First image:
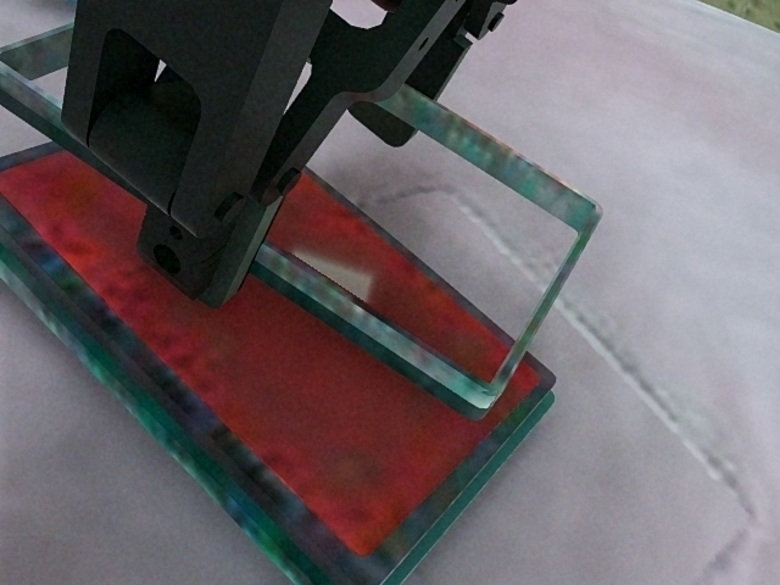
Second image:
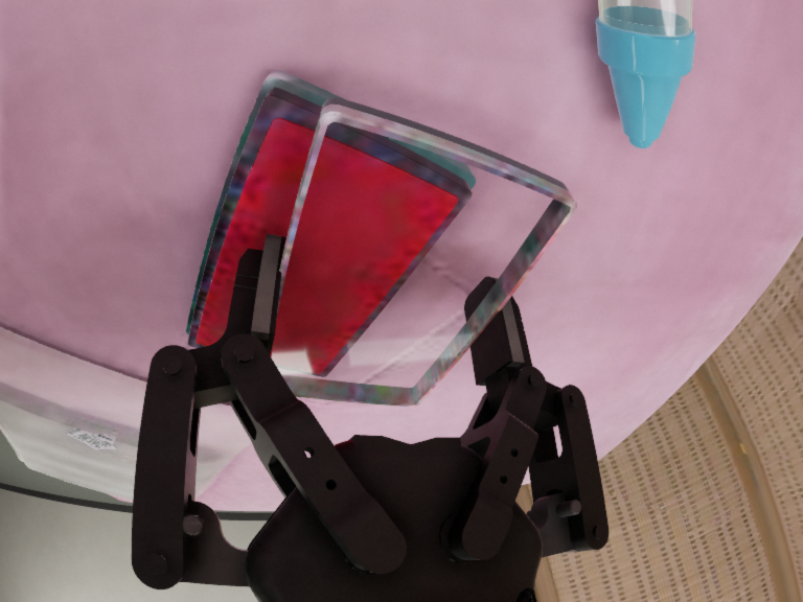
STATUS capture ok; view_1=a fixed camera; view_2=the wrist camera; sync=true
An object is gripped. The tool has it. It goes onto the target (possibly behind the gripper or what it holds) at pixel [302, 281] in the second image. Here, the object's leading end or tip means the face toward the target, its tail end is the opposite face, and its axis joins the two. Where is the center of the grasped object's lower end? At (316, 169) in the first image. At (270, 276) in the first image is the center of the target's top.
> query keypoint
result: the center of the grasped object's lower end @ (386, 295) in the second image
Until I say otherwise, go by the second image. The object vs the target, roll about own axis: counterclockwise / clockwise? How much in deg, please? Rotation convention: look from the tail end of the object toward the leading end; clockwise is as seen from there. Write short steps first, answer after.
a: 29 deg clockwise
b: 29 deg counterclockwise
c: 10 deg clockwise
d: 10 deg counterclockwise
Across its leading end, its midline runs from (278, 276) to (480, 311)
Matched to the target, that would run from (282, 262) to (470, 321)
So it's rolled about 10° counterclockwise
Final answer: d
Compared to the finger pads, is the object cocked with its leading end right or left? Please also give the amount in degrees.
Right, 1 deg
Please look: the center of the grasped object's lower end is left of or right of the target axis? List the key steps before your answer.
Leading end at (386, 295), target at (302, 281)
Gap along the axis ≈ 8.8 mm
Pushed straight on, it lands at (384, 277)
Its miss has a component of 82.7 px right
Scale that way ≈ 2.71 px/mm
Offset = 82.7 / 2.71 = 30.5 mm
Final answer: Right
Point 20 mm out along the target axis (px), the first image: (287, 211)
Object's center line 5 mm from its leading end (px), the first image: (321, 153)
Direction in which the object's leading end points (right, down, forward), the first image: [-0.30, 0.63, 0.72]
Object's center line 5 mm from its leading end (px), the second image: (388, 305)
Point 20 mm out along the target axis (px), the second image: (299, 324)
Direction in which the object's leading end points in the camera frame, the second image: [-0.11, -0.75, 0.65]
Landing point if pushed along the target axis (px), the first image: (309, 195)
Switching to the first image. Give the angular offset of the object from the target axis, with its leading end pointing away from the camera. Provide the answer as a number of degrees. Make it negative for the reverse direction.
1
